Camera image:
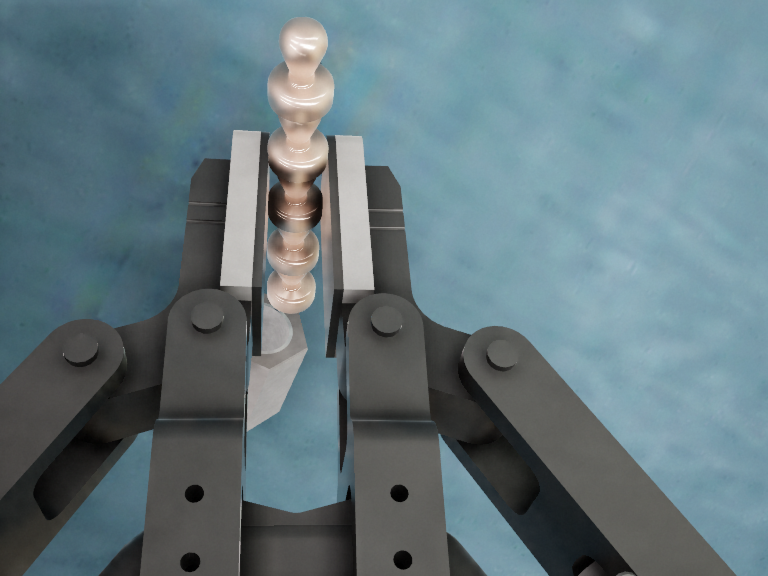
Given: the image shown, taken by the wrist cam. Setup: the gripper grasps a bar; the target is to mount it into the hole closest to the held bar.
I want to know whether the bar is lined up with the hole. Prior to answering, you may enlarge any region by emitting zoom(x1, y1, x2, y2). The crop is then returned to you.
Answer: zoom(170, 170, 390, 390)
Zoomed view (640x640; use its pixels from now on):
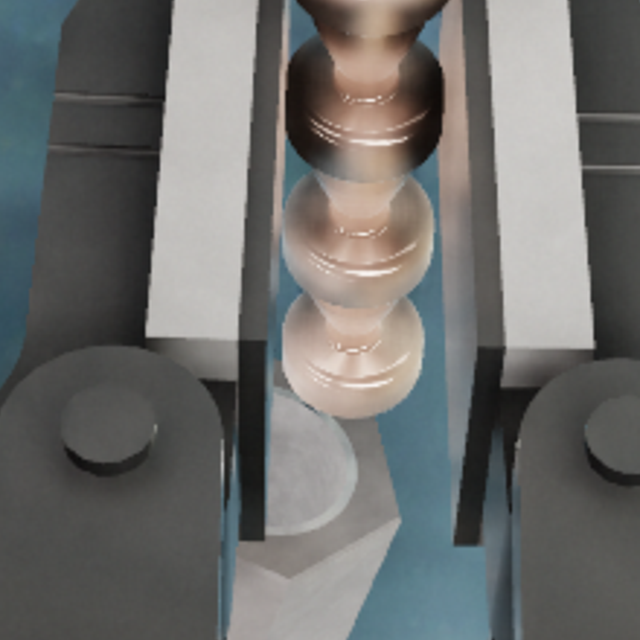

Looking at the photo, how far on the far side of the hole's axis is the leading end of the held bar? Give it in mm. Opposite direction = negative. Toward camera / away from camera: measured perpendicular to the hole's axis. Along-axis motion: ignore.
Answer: +4

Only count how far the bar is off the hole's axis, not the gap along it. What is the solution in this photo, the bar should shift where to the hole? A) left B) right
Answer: A

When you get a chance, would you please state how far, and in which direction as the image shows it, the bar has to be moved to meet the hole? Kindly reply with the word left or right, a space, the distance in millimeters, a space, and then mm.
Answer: left 4 mm

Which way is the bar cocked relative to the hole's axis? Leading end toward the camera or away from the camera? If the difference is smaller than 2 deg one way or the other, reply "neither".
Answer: Away

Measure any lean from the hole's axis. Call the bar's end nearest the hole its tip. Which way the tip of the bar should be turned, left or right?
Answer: It should be turned to the left.

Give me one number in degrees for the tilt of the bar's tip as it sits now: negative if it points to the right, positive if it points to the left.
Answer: -9.9°
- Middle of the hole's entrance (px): (264, 457)
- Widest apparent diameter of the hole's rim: 171 px
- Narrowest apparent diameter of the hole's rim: 130 px
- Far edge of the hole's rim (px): (288, 398)
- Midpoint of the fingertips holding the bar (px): (365, 66)
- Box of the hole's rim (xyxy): [180, 391, 346, 526]
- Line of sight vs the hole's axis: 40.0 deg
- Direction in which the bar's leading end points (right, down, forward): [-0.11, 0.52, 0.85]
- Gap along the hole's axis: 10 mm
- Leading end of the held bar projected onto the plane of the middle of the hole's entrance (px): (321, 435)
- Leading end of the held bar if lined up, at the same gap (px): (293, 382)
